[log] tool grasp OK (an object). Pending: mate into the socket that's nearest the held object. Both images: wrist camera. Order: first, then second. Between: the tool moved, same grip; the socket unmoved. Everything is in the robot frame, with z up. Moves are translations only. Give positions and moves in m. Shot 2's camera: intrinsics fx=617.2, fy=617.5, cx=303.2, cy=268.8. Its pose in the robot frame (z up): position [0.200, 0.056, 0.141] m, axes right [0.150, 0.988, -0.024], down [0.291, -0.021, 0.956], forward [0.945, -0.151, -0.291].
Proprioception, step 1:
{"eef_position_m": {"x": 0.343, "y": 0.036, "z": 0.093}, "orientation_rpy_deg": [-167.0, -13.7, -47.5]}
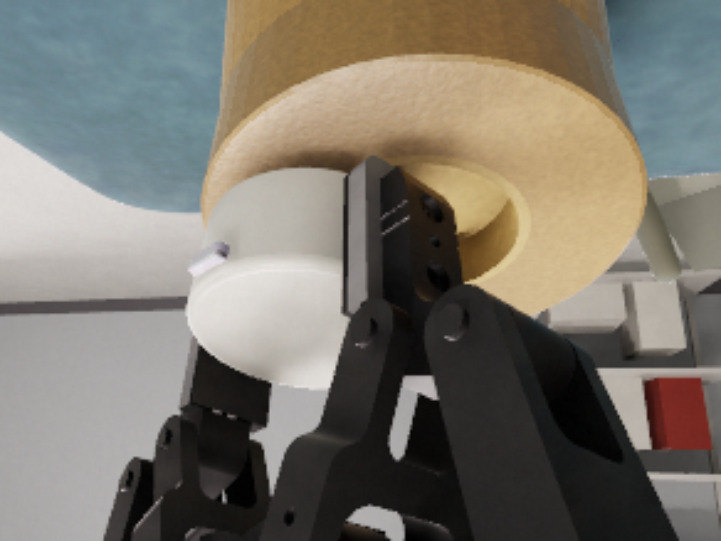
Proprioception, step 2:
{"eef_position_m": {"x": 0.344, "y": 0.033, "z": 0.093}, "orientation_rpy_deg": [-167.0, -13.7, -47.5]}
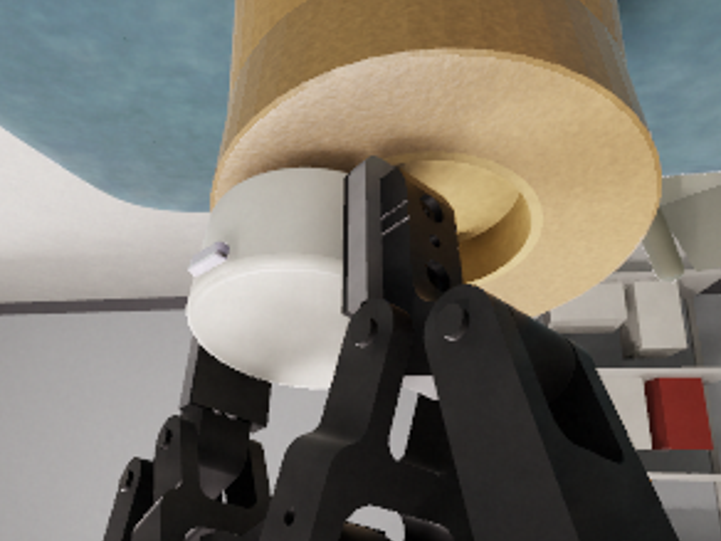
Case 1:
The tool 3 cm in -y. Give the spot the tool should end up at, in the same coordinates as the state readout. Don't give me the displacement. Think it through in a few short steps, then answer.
Now at {"x": 0.344, "y": 0.033, "z": 0.093}
Move by {"x": 0.000, "y": -0.030, "z": 0.000}
x: 0.344 + 0.000 = 0.344
y: 0.033 - 0.030 = 0.003
z: 0.093 + 0.000 = 0.093
Answer: {"x": 0.344, "y": 0.003, "z": 0.093}
